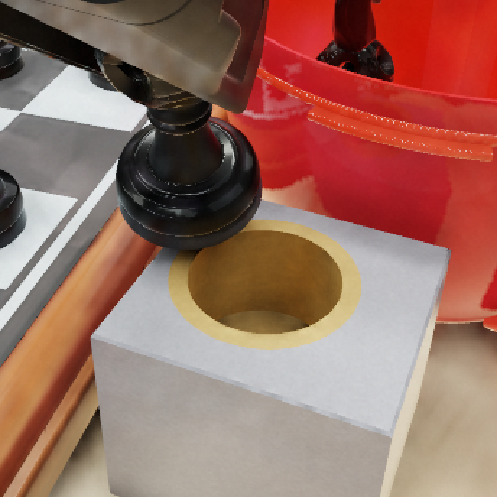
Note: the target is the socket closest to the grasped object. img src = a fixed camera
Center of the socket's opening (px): [265, 277]
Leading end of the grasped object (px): [190, 190]
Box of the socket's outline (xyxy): [187, 229, 342, 334]
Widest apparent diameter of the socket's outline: 155 px
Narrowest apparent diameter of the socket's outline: 103 px
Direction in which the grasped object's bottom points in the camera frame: [-0.01, 0.60, 0.80]
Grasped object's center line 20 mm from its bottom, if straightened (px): [189, 109]
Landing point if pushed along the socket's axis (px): [191, 223]
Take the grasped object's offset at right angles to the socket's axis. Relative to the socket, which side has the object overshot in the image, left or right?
Left
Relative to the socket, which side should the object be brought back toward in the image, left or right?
Right
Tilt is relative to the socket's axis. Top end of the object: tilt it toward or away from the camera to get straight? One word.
away
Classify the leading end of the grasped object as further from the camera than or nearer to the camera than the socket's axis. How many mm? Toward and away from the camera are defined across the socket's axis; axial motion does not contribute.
18.1 mm further
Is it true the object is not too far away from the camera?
No
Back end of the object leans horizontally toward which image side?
Left
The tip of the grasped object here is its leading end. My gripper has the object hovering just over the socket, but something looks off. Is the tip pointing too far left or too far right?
Too far right.
